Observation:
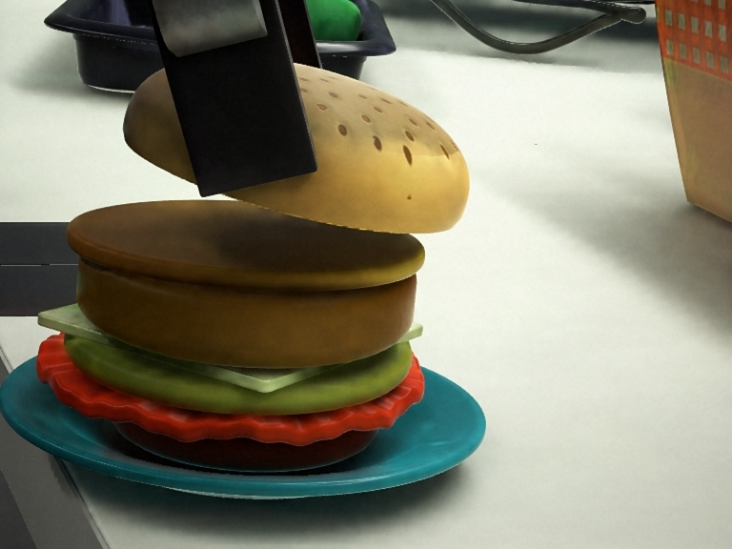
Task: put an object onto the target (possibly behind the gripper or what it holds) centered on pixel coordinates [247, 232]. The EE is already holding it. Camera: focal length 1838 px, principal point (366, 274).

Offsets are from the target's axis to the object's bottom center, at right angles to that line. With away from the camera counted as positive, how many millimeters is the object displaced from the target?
-3.8 mm
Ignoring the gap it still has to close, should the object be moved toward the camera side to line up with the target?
No
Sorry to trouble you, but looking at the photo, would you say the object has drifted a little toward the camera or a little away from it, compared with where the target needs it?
toward
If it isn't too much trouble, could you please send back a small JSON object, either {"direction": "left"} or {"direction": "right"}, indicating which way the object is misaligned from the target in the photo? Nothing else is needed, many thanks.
{"direction": "right"}
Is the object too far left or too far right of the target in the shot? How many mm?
Right, 7.9 mm
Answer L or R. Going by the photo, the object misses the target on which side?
R
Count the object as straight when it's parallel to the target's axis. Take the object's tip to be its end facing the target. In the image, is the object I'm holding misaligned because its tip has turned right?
No
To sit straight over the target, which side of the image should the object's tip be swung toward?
Right
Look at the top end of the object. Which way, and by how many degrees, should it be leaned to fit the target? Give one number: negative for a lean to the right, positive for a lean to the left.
+10°
